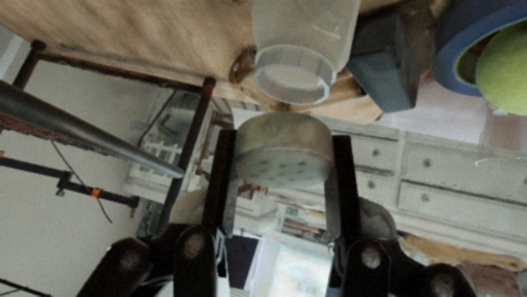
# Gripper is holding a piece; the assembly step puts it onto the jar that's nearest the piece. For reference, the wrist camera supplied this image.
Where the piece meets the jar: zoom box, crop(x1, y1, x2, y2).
crop(190, 10, 370, 190)
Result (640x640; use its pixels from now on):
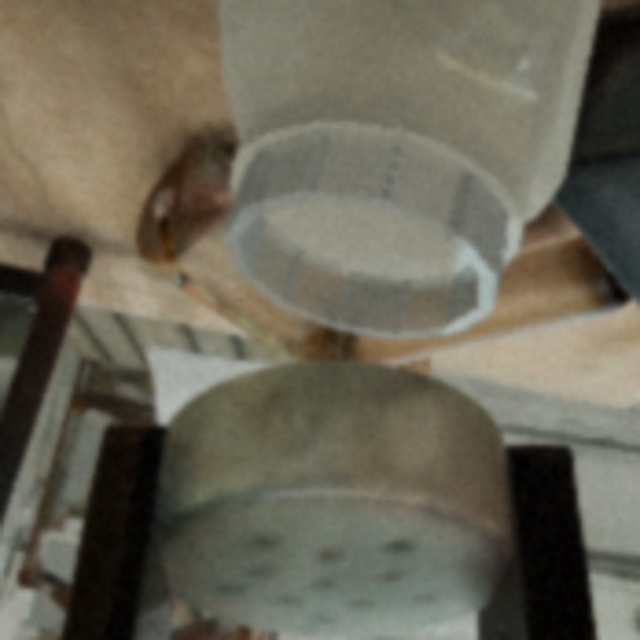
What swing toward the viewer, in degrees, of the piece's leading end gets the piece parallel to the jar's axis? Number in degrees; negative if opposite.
17
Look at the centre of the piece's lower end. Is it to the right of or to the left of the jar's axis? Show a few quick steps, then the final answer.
Leading end at (329, 459), jar at (357, 275)
Gap along the axis ≈ 24.7 mm
Pushed straight on, it lands at (375, 278)
Its miss has a component of 17.9 px to the right
Scale that way ≈ 7.88 px/mm
Offset = 17.9 / 7.88 = 2.3 mm
So: right
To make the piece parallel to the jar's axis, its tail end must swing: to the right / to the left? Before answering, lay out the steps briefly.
Leading end at (329, 459)
10 mm back along its center line: (328, 533)
If it were straight, that would be at (309, 538)
The difference has a component of 16.1 px to the right
At about 8.62 px/mm, that's 16.1 / 8.62 = 1.9 mm
Its tail end leans asin(1.9 / 10) = 11° that way, so its leading end points to the left
So: left
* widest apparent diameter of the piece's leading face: 346 px
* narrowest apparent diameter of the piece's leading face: 182 px
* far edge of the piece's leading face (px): (316, 537)
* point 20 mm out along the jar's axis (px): (320, 420)
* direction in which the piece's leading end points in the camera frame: [0.06, -0.86, 0.50]
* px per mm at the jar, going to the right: 7.9
